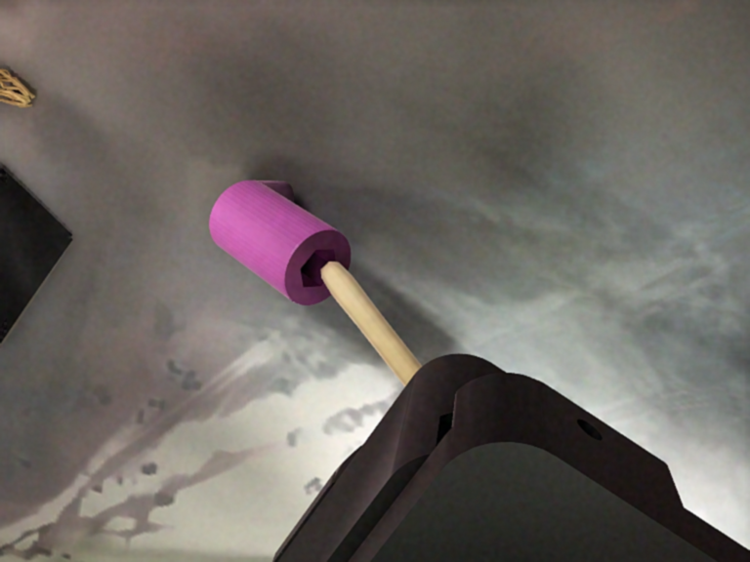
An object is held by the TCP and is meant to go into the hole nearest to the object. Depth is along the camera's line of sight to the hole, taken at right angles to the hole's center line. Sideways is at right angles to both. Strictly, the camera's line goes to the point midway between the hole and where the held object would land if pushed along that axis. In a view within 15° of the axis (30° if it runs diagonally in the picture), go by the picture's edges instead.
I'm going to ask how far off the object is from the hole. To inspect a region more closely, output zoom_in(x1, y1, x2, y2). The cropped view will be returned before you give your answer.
zoom_in(250, 190, 430, 370)
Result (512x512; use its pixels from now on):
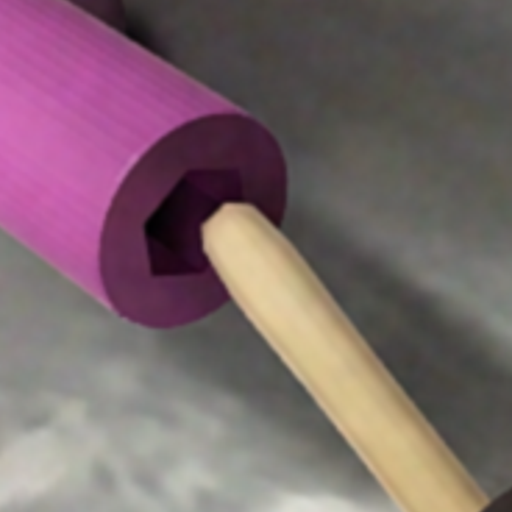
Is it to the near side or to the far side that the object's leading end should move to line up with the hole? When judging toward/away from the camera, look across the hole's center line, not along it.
near side
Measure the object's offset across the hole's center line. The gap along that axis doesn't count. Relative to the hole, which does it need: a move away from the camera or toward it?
toward
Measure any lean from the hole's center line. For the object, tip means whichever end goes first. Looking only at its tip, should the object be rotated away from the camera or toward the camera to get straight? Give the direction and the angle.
Toward the camera, 2°
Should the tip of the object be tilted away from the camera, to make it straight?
No
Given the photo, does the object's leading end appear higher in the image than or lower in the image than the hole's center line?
higher
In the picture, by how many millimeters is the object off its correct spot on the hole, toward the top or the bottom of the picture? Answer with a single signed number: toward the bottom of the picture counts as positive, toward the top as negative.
-1.6 mm
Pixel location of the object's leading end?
(221, 219)
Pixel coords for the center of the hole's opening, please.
(195, 222)
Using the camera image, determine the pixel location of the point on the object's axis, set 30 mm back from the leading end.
(382, 425)
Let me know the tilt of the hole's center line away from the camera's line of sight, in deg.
47°
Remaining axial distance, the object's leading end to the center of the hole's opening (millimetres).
1.5 mm
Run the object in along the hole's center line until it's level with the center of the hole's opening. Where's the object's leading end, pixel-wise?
(211, 212)
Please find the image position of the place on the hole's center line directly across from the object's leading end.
(205, 229)
